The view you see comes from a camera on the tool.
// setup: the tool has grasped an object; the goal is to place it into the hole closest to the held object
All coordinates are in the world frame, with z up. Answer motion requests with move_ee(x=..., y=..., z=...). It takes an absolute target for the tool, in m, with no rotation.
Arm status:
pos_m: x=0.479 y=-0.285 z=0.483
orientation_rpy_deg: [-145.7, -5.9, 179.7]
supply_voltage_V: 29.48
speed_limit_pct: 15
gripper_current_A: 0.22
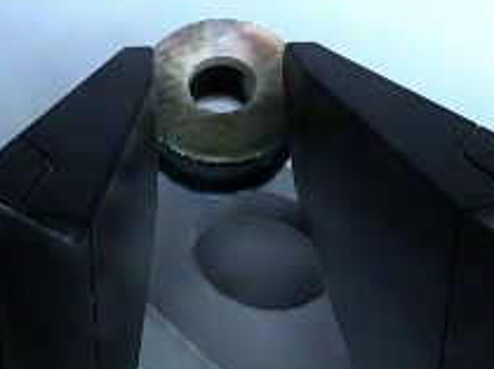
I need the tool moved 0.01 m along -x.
move_ee(x=0.469, y=-0.285, z=0.483)
